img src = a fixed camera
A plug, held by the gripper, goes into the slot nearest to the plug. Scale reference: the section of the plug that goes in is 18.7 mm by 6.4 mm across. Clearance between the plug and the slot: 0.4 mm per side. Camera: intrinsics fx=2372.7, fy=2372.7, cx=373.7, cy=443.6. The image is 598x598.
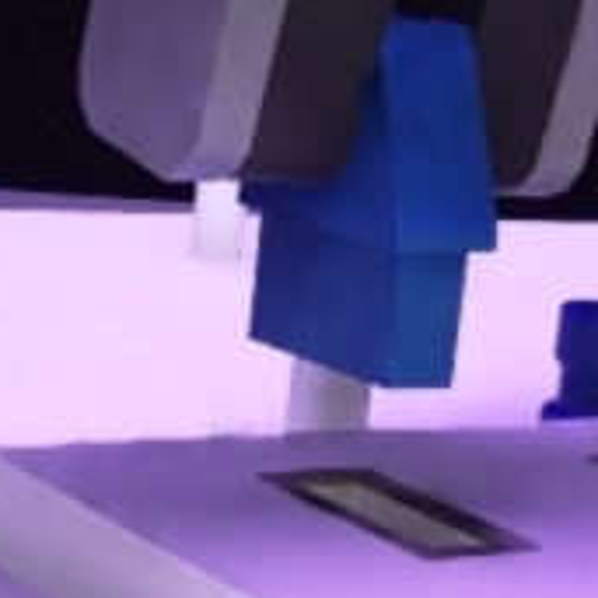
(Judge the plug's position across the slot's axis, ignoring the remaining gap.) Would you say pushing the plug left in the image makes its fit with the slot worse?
Yes
